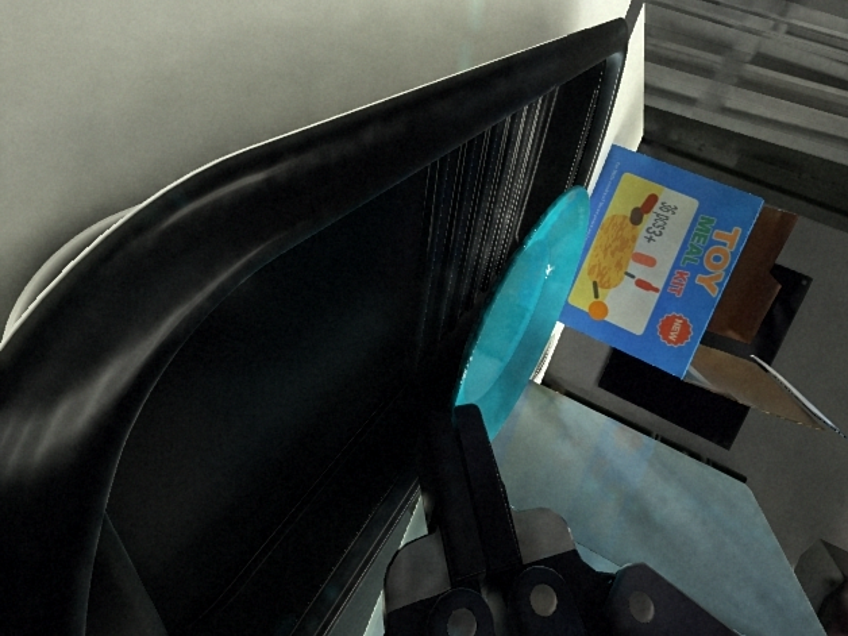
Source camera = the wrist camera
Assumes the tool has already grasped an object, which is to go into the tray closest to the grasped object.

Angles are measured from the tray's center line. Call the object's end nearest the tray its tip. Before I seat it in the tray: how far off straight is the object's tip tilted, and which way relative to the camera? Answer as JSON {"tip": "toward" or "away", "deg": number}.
{"tip": "away", "deg": 4}
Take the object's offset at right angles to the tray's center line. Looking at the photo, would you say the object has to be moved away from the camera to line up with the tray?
No
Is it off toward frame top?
No
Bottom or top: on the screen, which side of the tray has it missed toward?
bottom
